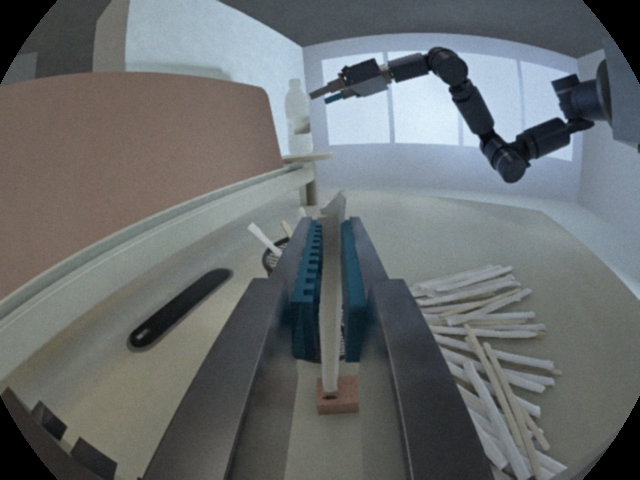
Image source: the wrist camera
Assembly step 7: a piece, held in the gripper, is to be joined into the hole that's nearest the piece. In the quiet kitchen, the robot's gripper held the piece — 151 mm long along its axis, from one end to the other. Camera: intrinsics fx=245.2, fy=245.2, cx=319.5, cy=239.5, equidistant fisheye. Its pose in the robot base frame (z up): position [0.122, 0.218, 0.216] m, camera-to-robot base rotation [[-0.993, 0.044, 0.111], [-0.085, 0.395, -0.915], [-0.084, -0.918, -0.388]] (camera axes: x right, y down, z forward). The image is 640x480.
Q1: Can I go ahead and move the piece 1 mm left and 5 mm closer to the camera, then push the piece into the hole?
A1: Not yet. Swing the piece's back end 3 degrees left and 10 degrees farther from the camera, pivoting on its lower end. Then make that move, and push it straight in.
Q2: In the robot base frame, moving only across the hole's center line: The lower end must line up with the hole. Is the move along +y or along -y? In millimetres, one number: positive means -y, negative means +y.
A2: -5
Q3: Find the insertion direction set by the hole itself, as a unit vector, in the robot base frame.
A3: [0.00, 0.00, -1.00]
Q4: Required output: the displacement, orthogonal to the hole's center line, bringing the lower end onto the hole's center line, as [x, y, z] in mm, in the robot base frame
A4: [0.3, 4.6, 0.0]
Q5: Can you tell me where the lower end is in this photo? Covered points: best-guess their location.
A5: (330, 391)
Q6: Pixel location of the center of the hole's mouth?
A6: (329, 397)
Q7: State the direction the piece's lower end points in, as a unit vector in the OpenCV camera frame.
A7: [0.03, 0.84, 0.54]
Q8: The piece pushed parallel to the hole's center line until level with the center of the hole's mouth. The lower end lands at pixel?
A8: (330, 392)
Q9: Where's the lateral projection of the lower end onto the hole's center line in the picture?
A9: (329, 396)
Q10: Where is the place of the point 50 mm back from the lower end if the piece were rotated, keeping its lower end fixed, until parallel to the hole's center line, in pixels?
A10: (325, 348)
